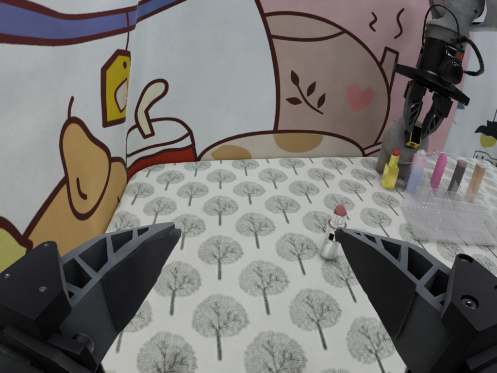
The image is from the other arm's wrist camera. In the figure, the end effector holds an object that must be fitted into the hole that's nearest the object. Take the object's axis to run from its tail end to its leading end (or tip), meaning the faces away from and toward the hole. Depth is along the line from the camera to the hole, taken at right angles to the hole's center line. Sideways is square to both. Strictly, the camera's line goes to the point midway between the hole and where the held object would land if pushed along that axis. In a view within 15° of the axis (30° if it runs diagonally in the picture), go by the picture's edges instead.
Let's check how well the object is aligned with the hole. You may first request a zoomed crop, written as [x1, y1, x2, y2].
[350, 80, 450, 180]
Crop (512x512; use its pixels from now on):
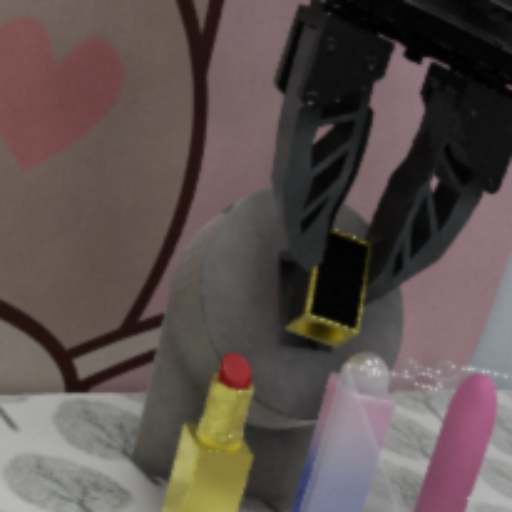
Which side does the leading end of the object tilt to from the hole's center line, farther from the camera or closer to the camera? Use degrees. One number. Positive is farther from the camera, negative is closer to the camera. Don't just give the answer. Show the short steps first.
Leading end at (318, 294)
20 mm back along its center line: (338, 278)
If it were straight, that would be at (342, 283)
The difference has a component of 1.1 px closer to the camera
At about 2.38 px/mm, that's 1.1 / 2.38 = 0.5 mm
Its tail end leans asin(0.5 / 20) = 1° that way, so its leading end points farther from the camera
Answer: +1
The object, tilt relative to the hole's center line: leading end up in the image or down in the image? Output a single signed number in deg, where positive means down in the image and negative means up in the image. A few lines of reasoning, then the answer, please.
Leading end at (318, 294)
20 mm back along its center line: (338, 278)
If it were straight, that would be at (342, 283)
The difference has a component of 6.0 px up in the image
At about 2.97 px/mm, that's 6.0 / 2.97 = 2.0 mm
Its tail end leans asin(2.0 / 20) = 6° that way, so its leading end points down in the image
Answer: +6
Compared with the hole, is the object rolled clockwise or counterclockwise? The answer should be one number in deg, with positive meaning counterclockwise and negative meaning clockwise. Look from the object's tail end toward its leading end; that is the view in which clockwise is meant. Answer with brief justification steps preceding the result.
Across its leading end, its midline runs from (292, 284) to (343, 303)
Matched to the hole, that would run from (291, 290) to (344, 297)
So it's rolled about 12° clockwise
Answer: -12
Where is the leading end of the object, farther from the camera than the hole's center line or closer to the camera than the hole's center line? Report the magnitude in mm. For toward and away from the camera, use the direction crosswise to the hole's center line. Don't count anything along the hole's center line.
Closer, 0.6 mm
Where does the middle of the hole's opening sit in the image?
(306, 300)
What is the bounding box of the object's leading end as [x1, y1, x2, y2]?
[284, 241, 350, 348]
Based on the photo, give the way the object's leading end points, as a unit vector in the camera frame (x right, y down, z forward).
[0.24, 0.09, 0.97]
